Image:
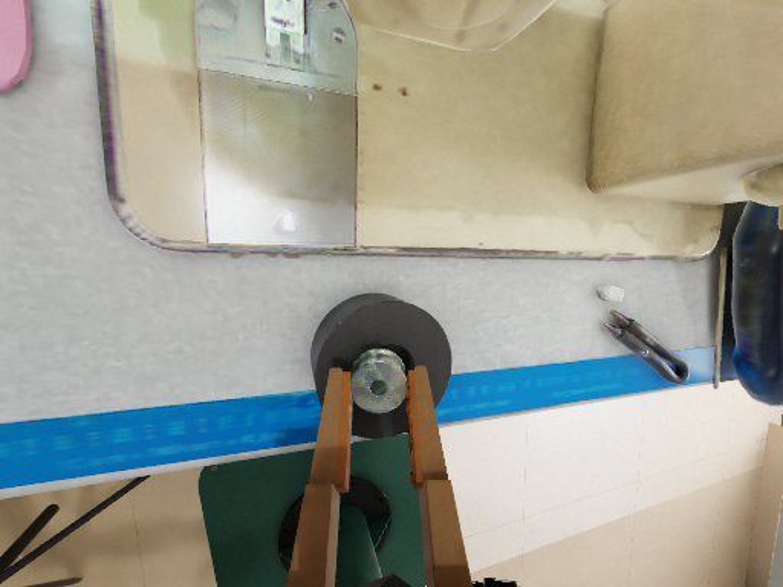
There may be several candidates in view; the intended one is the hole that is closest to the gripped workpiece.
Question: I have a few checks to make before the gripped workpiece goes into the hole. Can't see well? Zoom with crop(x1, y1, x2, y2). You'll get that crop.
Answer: crop(280, 280, 440, 440)
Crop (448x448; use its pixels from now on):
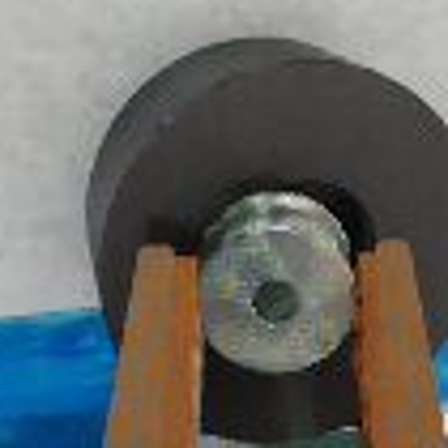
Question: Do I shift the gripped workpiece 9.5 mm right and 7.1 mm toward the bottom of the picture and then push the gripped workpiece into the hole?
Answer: Not yet. Swing the gripped workpiece's tail end 16 degrees right and 7 degrees toward the top of the picture, pivoting on its leading end. Then make that move, and guide it straight in.
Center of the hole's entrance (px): (303, 257)
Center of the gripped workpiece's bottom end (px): (275, 260)
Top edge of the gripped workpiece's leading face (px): (275, 190)
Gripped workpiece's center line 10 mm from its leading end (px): (275, 298)
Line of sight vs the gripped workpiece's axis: 28 degrees
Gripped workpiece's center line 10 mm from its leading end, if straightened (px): (296, 288)
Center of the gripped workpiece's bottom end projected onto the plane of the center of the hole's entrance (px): (245, 219)
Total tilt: 17 degrees
